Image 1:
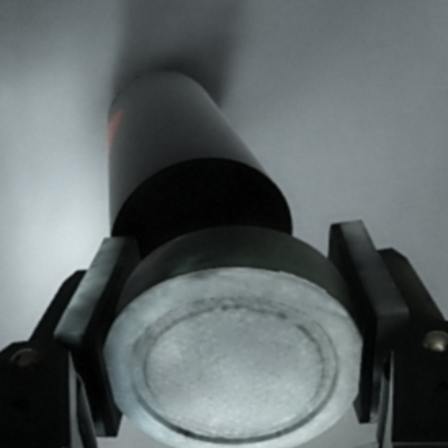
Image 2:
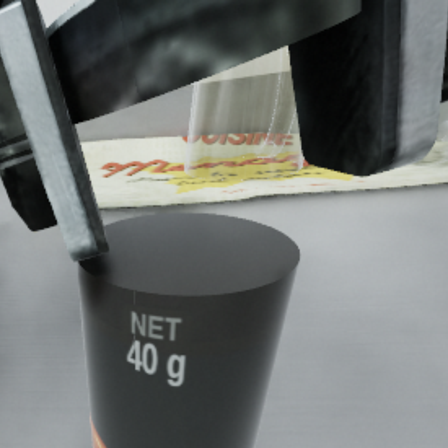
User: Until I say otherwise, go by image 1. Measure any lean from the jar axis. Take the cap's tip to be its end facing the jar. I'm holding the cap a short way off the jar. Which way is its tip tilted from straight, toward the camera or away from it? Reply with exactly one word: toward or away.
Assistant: away

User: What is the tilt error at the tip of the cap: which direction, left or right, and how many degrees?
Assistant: Right, 13°

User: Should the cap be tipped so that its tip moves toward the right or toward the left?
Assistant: Its tip should move toward the left.

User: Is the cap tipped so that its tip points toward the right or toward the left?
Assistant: Its tip points toward the right.

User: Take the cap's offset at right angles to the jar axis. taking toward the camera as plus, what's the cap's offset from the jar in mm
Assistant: -1 mm

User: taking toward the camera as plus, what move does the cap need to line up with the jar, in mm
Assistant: +1 mm

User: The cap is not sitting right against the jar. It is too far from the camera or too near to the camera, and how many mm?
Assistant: Too far from the camera, by 1 mm.
